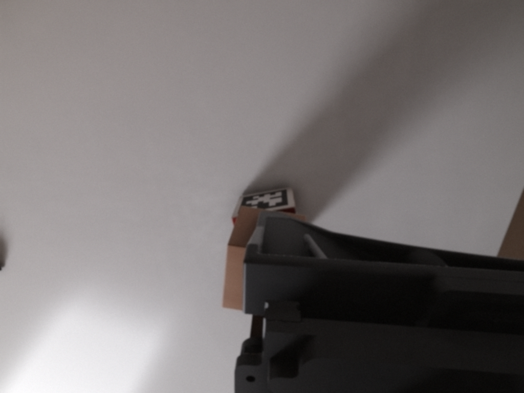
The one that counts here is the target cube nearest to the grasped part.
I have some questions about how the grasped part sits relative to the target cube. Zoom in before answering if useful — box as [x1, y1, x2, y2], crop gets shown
[210, 170, 330, 290]
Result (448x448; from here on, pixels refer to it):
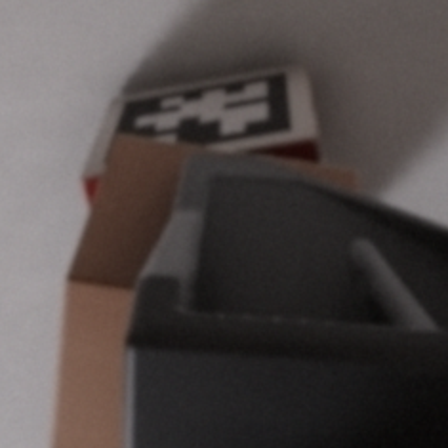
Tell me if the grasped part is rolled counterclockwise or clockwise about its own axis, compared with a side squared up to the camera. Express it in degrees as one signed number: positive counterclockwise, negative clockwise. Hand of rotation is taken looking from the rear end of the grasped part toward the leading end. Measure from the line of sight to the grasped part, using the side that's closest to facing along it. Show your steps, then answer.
Across its leading end, its midline runs from (105, 234) to (339, 270)
Square to the camera, that would run from (105, 239) to (340, 266)
So it's rolled about 3° clockwise
So: -3
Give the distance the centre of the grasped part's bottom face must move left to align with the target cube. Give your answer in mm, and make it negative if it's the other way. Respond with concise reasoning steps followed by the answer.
Leading end at (222, 252), target cube at (220, 265)
Gap along the axis ≈ 2.6 mm
Pushed straight on, it lands at (222, 245)
Its miss has a component of 0.7 px right
Scale that way ≈ 5.93 px/mm
Offset = 0.7 / 5.93 = 0.1 mm
So: +0.1
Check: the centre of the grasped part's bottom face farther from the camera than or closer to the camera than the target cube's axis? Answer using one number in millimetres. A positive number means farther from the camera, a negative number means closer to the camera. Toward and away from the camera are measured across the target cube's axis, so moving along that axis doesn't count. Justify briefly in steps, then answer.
Leading end at (222, 252), target cube at (220, 265)
Gap along the axis ≈ 2.6 mm
Pushed straight on, it lands at (222, 245)
Its miss has a component of 20.0 px closer to the camera
Scale that way ≈ 5.32 px/mm
Offset = 20.0 / 5.32 = 3.8 mm
So: -3.8
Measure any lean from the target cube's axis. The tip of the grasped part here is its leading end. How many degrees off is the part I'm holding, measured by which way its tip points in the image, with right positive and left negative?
2°
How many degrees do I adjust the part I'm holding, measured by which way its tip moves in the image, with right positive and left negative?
-2°
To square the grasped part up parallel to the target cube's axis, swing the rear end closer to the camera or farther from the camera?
Closer
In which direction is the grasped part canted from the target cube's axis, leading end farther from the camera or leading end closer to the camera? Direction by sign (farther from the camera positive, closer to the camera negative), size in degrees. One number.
-4
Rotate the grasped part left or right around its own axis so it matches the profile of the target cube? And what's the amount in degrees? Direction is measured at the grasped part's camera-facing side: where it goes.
20° left
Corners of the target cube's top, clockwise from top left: (76, 177), (319, 134), (358, 349), (131, 384)
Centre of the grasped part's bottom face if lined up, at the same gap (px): (220, 272)
